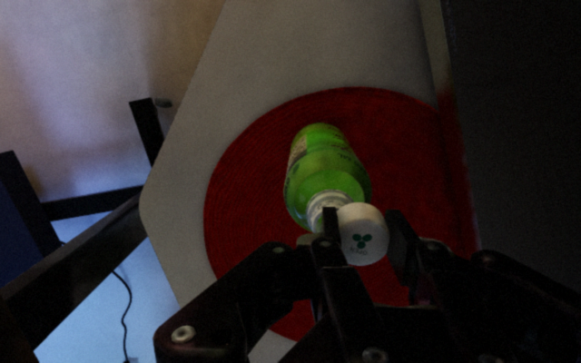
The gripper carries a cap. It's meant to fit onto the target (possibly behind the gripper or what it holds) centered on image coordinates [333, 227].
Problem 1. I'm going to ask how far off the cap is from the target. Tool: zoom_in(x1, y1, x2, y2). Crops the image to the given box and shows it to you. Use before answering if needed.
zoom_in(290, 150, 430, 290)
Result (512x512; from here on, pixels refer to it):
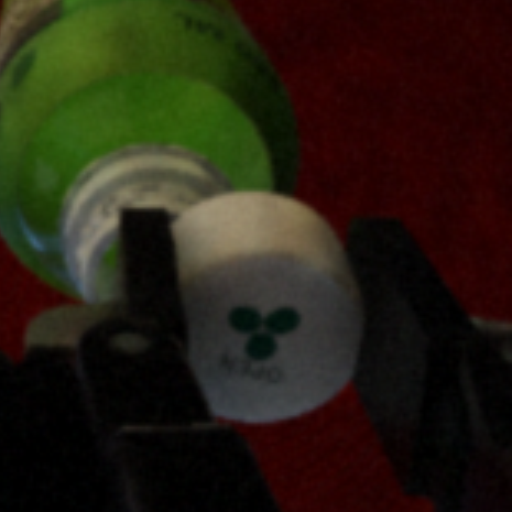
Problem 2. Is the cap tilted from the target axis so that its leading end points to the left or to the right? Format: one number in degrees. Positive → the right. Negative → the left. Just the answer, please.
2.4
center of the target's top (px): [160, 283]
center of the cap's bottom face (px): [245, 274]
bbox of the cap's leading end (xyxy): [146, 187, 345, 354]
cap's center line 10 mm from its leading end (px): [254, 311]
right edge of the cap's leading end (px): [343, 252]
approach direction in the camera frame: [0.04, -0.32, 0.95]
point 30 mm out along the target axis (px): [179, 385]
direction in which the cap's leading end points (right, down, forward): [0.06, -0.42, 0.91]
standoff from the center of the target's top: 5 mm
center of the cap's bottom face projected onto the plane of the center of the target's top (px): [239, 259]
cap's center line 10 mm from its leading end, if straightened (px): [255, 305]
